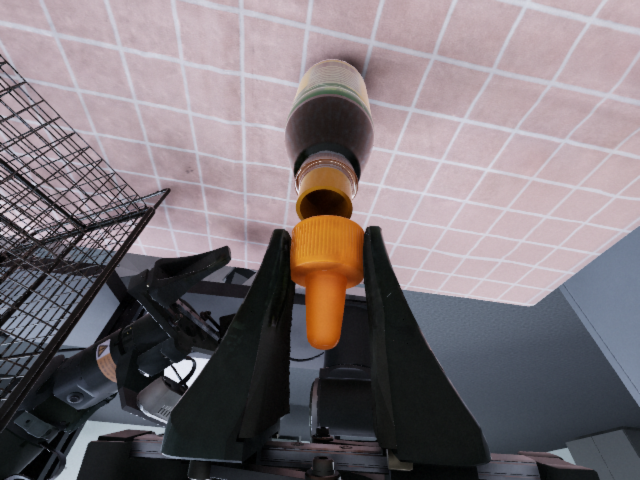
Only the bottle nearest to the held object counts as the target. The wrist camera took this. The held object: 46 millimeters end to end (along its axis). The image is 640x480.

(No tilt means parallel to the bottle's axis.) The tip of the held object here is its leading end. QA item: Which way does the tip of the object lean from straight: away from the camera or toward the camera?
The tip leans 14° toward the camera.
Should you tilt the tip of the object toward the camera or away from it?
away
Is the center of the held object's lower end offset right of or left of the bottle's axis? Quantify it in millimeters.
right, 2.4 mm
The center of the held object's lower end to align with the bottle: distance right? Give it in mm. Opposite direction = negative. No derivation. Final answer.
-2.4
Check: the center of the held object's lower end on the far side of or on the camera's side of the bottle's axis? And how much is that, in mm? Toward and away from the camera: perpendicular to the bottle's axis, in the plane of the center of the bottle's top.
far side, 5.4 mm
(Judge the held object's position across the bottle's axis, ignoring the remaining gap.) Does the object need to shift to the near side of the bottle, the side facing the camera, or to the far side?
near
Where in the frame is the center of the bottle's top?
[324, 209]
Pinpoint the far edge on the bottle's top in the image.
[323, 230]
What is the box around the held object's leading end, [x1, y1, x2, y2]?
[291, 214, 364, 253]
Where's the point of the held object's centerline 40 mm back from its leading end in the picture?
[324, 331]
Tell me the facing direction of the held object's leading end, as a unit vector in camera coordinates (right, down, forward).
[0.04, -0.86, 0.51]
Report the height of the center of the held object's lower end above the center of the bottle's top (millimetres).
10.9 mm
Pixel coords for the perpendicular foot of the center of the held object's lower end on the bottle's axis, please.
[322, 226]
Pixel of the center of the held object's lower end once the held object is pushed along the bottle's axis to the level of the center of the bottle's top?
[328, 219]
